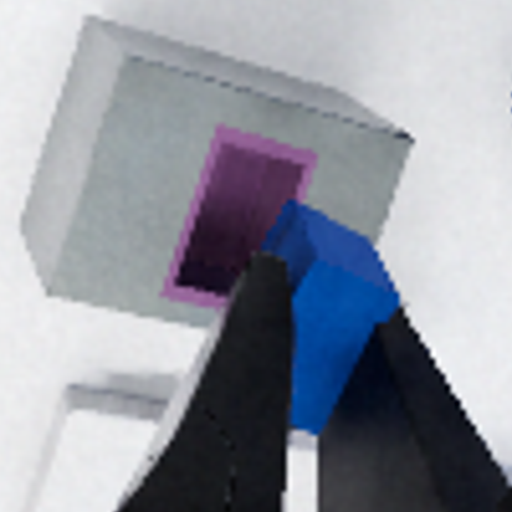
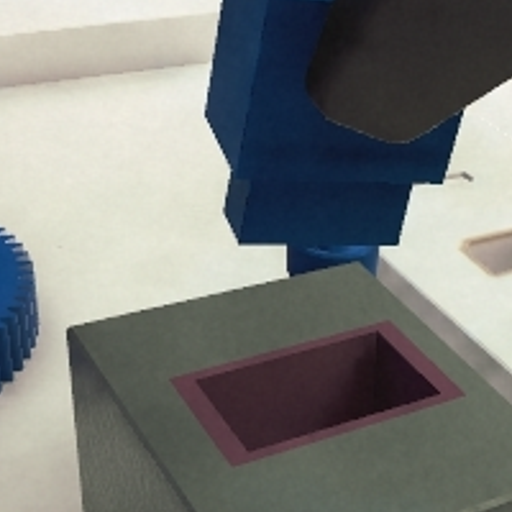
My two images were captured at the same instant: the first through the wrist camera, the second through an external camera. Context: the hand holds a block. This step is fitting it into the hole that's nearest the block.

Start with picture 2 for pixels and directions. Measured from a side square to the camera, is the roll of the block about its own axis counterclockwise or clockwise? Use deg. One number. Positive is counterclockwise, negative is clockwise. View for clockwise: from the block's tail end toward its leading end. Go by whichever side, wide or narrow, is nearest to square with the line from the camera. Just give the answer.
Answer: 25

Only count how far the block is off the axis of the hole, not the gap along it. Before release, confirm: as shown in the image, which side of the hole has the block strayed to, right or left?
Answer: Left

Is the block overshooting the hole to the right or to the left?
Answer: left

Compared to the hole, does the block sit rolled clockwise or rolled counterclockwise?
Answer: Clockwise

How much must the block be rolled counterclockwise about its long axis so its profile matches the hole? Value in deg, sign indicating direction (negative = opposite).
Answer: 8

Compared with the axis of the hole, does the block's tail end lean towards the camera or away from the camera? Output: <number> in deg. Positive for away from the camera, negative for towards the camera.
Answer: -3

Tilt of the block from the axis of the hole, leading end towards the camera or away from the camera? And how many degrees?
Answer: 3° away

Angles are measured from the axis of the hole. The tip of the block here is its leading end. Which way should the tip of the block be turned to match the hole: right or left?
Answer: Right

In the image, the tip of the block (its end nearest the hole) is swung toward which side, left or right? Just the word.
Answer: left

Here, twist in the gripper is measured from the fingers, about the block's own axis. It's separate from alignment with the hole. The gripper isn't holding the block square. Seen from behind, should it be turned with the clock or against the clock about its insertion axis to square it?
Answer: It should be turned against the clock.

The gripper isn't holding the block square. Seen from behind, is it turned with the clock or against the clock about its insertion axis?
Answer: It's turned with the clock.

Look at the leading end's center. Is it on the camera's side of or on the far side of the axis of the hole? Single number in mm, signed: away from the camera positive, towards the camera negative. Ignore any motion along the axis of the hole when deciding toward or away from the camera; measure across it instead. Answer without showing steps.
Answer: -1.2

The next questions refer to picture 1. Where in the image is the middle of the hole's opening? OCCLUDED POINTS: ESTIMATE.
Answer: (240, 224)

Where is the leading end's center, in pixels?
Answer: (284, 259)

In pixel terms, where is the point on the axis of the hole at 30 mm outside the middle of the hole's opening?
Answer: (303, 296)

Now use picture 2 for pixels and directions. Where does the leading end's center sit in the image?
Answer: (308, 223)

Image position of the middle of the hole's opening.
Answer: (318, 386)

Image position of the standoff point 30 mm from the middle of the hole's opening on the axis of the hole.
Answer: (326, 132)

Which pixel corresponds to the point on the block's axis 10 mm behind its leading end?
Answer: (328, 135)

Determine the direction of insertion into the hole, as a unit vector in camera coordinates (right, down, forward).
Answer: [-0.10, 0.84, 0.53]

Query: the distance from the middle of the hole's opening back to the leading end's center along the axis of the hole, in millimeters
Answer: 20.6

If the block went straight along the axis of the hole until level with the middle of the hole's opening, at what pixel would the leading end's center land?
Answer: (304, 392)

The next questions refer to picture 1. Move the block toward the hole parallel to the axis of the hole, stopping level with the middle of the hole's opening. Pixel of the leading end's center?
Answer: (242, 212)
